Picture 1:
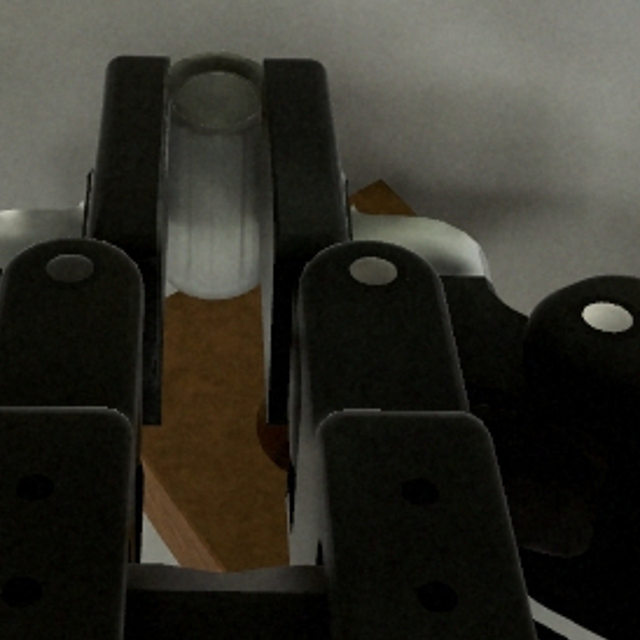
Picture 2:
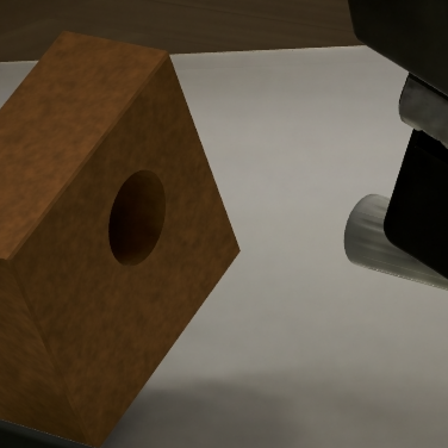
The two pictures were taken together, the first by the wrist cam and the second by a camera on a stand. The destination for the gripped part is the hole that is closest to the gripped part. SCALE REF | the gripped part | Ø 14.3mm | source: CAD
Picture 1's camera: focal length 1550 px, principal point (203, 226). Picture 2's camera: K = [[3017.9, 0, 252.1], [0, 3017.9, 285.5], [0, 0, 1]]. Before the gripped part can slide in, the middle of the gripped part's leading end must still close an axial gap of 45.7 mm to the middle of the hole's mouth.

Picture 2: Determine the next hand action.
Tilt the gripped part's tail end 3° toward the top of the picture and 6° further from the camera, pivoting on its leading end. Shift the gripped part 8 mm toward the bottom of the picture and 9 mm nearer to the camera. Then slide it straight in.
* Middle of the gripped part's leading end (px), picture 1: (214, 254)
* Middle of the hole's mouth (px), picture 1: (322, 421)
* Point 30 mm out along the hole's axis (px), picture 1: (311, 298)
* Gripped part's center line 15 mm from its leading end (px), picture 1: (215, 171)
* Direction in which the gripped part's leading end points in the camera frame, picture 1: [-0.01, 0.65, 0.76]
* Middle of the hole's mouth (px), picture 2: (137, 218)
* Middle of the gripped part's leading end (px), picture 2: (365, 229)
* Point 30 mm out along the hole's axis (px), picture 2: (264, 247)
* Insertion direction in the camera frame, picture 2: [-0.83, -0.20, 0.51]
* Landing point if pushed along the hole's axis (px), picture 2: (170, 185)
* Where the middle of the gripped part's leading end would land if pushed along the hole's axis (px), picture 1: (246, 451)
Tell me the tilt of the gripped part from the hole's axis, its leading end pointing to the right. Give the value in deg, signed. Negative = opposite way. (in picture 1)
-7
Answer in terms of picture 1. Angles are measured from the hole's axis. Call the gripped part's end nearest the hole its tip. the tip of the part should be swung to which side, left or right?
right
